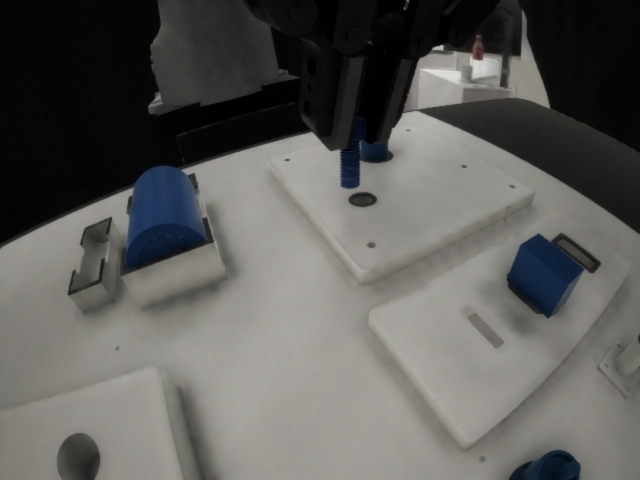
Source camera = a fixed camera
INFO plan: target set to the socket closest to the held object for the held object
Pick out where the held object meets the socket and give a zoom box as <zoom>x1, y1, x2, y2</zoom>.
<zoom>280, 120, 420, 260</zoom>
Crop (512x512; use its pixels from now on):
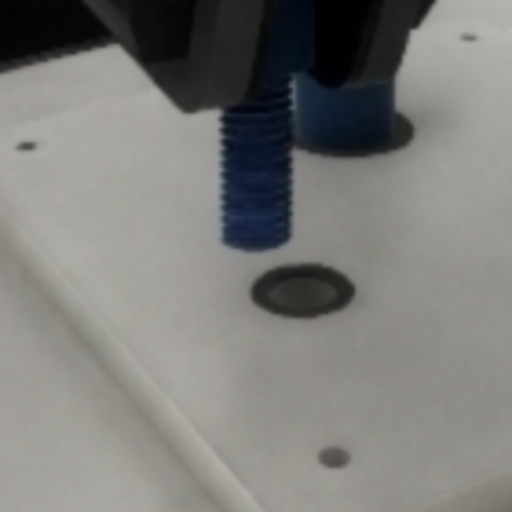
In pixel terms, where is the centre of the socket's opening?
(302, 290)
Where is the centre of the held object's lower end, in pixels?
(256, 240)
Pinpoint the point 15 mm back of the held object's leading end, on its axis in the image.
(256, 113)
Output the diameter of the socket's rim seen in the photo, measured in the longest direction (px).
70 px
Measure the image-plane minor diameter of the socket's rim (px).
37 px
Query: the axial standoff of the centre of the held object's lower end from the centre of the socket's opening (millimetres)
11.3 mm
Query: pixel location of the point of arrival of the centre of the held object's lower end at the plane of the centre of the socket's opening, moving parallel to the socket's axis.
(259, 321)
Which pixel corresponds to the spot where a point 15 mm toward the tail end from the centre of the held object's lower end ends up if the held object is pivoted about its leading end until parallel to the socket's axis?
(251, 121)
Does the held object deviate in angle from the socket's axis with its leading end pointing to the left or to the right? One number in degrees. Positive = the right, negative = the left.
-2
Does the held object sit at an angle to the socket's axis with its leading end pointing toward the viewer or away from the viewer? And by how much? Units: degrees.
Toward, 10 deg
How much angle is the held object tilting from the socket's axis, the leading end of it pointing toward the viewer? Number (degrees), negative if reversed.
10
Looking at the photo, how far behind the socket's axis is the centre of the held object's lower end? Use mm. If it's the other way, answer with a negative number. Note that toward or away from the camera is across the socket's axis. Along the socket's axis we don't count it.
-7.0
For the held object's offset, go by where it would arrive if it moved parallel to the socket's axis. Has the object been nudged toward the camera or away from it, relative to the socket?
Toward it
